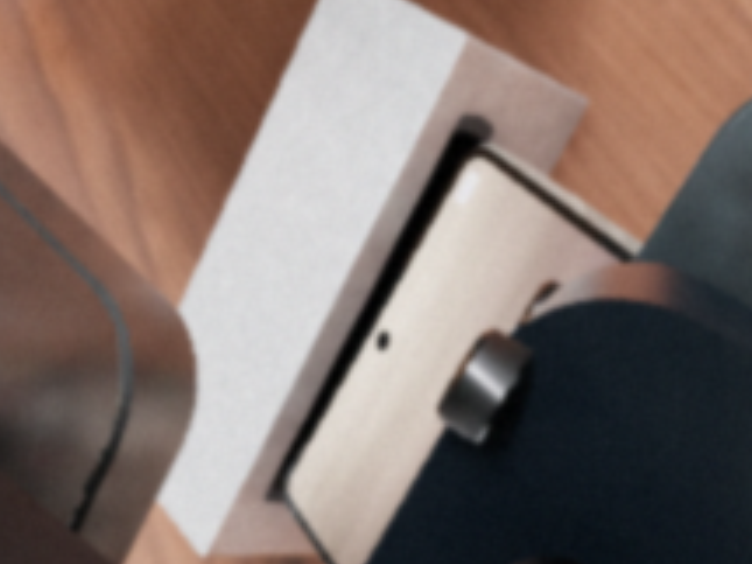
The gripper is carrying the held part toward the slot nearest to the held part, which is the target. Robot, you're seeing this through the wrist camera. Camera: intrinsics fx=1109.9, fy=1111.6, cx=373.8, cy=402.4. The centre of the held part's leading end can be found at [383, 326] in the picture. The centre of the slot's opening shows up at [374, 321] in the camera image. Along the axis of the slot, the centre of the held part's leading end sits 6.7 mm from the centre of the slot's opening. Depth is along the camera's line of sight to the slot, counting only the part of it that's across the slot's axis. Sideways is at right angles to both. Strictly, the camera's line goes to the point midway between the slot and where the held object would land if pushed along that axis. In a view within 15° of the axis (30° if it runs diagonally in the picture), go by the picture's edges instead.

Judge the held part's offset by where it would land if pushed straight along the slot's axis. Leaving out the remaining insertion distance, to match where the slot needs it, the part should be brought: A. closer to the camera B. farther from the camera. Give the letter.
B

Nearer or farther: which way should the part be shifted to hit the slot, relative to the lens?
Farther

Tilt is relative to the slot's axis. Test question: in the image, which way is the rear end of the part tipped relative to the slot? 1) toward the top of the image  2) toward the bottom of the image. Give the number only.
2

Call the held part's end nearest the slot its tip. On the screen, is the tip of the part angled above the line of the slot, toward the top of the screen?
Yes

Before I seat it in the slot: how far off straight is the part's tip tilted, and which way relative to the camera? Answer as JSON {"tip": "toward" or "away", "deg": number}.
{"tip": "away", "deg": 7}

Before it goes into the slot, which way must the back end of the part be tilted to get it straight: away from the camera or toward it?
The back end must be tilted 7° away from the camera.

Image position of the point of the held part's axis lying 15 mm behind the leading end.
[424, 370]

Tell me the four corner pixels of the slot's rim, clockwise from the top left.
[455, 128], [486, 142], [303, 490], [269, 489]

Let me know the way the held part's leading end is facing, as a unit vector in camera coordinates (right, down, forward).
[-0.47, -0.56, 0.69]

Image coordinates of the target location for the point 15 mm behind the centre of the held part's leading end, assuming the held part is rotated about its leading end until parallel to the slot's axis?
[433, 368]

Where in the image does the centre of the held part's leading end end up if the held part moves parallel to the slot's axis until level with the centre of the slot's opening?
[362, 308]
